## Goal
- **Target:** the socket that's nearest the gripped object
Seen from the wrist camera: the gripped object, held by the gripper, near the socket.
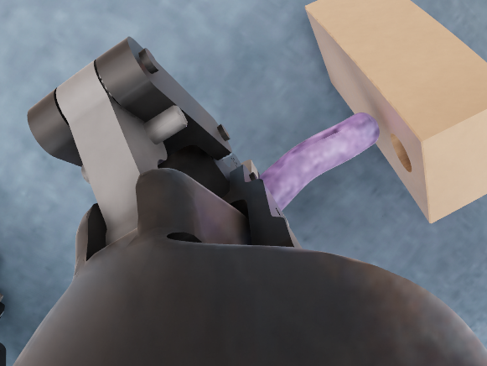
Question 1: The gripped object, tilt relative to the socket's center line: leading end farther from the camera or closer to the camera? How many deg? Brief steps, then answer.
If it were straight, the gripped object would be seen about 78° from end-on
It's seen about 67° from end-on
Its rear end leans 78 - 67 = 11° closer to the camera, so its leading end points farther from the camera
Final answer: 11 degrees farther
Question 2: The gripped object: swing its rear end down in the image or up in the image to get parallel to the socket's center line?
Up
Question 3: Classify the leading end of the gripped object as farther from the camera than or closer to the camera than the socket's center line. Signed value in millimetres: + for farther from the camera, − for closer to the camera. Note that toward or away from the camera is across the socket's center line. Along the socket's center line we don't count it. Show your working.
Leading end at [375, 123], socket at [401, 152]
Gap along the axis ≈ 2.5 mm
Pushed straight in, it lands at [380, 120]
Its miss has a component of 3.8 px farther from the camera
Scale that way ≈ 0.54 px/mm
Offset = 3.8 / 0.54 = 7.0 mm
Final answer: +7.0
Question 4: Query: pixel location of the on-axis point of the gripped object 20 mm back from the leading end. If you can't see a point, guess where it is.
[336, 146]
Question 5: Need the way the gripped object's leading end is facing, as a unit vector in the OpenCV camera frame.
[0.86, -0.51, 0.09]
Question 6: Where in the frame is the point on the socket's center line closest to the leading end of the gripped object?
[395, 155]
